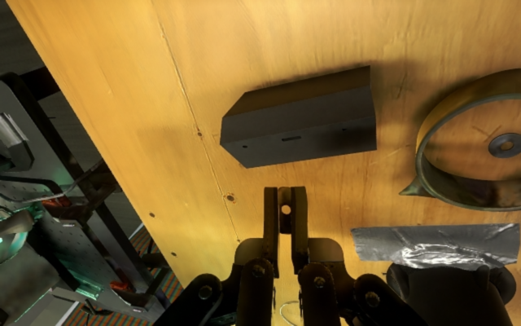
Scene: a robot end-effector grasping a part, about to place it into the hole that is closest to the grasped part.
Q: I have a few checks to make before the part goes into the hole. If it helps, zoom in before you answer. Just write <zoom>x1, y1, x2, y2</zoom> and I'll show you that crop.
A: <zoom>220, 110, 380, 270</zoom>
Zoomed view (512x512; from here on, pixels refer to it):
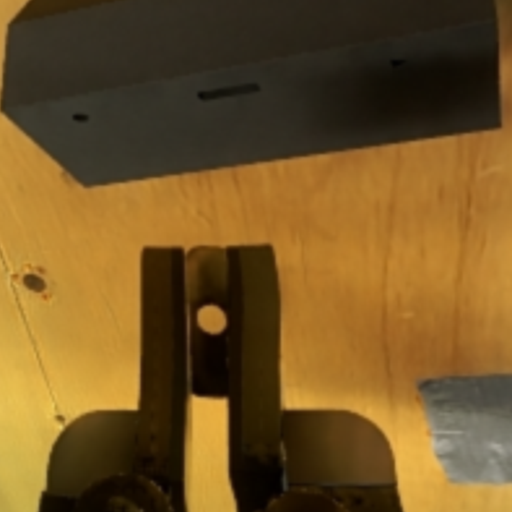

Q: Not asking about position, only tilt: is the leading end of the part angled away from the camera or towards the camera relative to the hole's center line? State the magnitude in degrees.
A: Away, 6.2°

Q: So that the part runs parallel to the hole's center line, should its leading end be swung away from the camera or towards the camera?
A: Towards

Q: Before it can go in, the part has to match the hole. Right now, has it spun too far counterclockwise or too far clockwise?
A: clockwise

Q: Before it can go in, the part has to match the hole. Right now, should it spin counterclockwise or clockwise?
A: counterclockwise

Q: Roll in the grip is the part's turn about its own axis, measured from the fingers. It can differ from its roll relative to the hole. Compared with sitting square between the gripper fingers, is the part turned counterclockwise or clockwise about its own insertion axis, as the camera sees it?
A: Clockwise

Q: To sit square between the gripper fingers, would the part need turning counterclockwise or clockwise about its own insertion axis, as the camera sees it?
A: Counterclockwise
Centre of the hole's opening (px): (228, 92)
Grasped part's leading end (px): (210, 247)
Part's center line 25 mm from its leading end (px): (212, 392)
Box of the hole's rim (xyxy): [196, 82, 261, 101]
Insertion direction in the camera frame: [0.02, -0.91, 0.41]
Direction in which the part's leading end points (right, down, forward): [0.04, -0.86, 0.51]
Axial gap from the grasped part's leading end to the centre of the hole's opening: 30.5 mm
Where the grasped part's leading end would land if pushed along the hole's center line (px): (208, 90)
